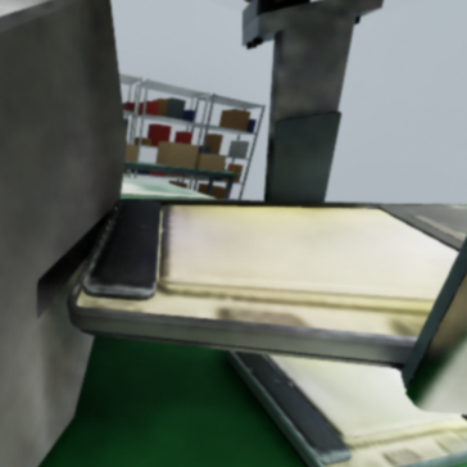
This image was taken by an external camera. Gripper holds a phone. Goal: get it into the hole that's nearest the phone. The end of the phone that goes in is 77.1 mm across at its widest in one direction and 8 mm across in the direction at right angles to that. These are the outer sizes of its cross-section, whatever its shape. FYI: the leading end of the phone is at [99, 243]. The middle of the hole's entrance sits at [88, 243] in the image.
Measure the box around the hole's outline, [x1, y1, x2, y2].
[36, 208, 111, 321]
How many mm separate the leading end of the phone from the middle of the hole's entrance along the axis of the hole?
4 mm
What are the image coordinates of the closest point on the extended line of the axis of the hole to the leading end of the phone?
[98, 245]
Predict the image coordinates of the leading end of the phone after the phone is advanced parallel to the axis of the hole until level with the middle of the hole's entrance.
[89, 241]
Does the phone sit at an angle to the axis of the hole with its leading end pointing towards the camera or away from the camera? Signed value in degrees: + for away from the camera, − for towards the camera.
3
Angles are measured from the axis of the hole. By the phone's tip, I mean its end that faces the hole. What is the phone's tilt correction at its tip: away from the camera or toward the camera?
The tip needs 3° toward the camera.
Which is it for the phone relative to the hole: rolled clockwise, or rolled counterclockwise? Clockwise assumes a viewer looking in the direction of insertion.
counterclockwise
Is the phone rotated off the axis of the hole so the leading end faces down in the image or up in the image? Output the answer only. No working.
down
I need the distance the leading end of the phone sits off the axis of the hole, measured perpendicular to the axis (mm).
2 mm
